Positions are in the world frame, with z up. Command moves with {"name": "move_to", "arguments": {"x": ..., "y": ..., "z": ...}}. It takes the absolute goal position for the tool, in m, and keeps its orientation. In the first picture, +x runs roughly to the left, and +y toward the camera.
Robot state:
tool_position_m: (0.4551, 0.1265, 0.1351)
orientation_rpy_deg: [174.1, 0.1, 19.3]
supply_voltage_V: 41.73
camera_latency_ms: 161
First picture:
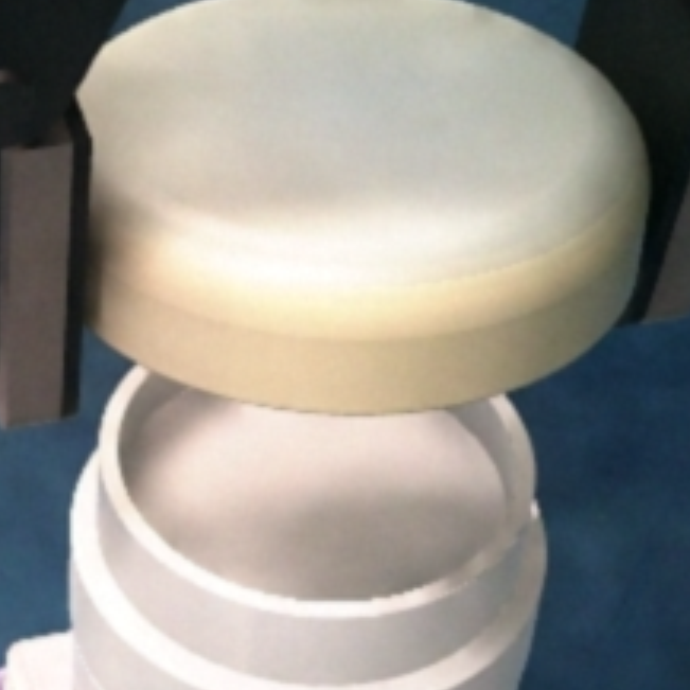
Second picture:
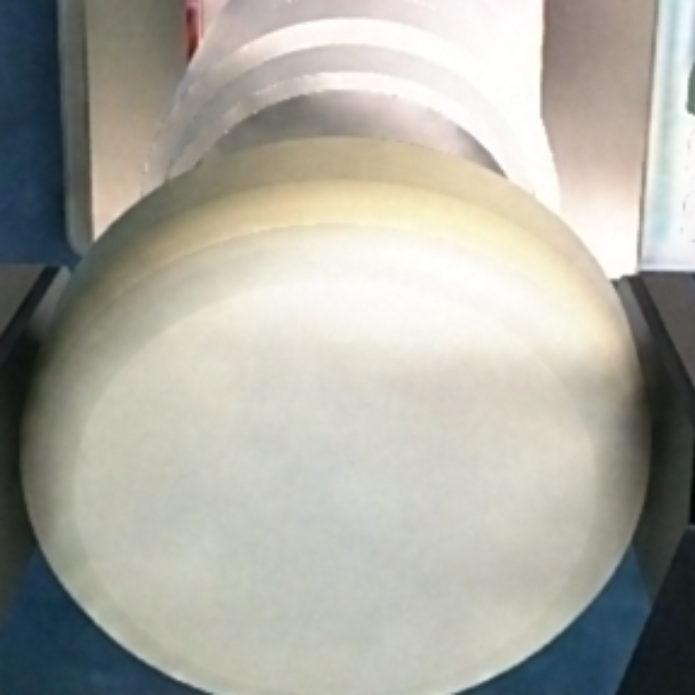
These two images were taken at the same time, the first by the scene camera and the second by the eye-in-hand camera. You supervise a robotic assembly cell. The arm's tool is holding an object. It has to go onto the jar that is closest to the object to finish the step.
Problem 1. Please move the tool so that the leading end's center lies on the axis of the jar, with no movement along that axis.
{"name": "move_to", "arguments": {"x": 0.4548, "y": 0.1267, "z": 0.1351}}
